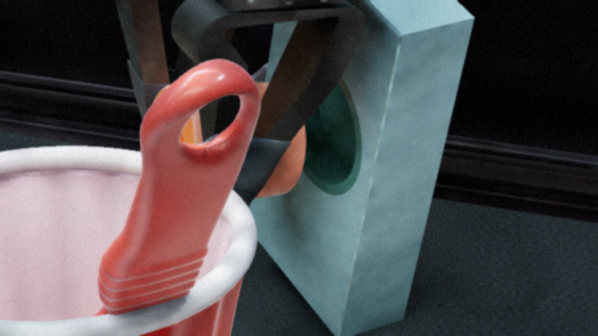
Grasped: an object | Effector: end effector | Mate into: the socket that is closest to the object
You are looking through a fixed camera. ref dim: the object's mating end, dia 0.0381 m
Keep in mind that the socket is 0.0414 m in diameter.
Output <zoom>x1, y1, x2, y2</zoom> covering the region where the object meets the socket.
<zoom>180, 40, 420, 280</zoom>
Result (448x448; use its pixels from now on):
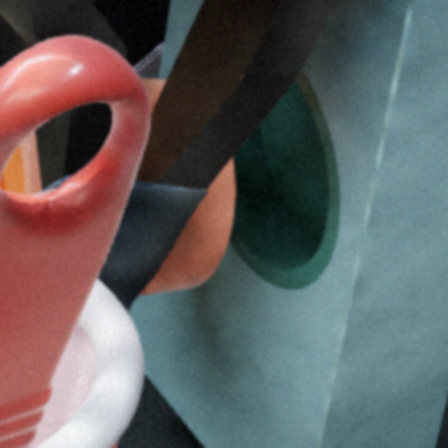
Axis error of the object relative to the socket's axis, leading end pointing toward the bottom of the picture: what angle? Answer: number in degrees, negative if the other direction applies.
+12
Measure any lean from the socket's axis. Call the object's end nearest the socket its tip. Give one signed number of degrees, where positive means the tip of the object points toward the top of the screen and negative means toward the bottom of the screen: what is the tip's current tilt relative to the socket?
-12
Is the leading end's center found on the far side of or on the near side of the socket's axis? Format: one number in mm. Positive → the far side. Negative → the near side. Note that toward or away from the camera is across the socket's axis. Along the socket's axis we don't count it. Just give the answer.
+6.3
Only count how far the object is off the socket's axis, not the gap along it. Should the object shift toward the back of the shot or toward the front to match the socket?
Toward the front
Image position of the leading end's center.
[187, 185]
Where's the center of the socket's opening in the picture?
[263, 155]
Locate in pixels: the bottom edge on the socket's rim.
[293, 270]
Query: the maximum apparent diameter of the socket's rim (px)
236 px
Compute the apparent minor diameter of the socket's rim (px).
115 px
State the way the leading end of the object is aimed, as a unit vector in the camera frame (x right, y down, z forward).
[0.88, -0.03, 0.48]
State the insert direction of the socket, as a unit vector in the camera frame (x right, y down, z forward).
[0.85, -0.23, 0.47]
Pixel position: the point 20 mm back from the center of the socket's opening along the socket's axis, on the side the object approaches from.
[165, 181]
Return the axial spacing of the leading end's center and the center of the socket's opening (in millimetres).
12.7 mm
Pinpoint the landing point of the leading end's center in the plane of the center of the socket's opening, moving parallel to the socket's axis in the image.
[249, 169]
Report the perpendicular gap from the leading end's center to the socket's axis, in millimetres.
6.5 mm
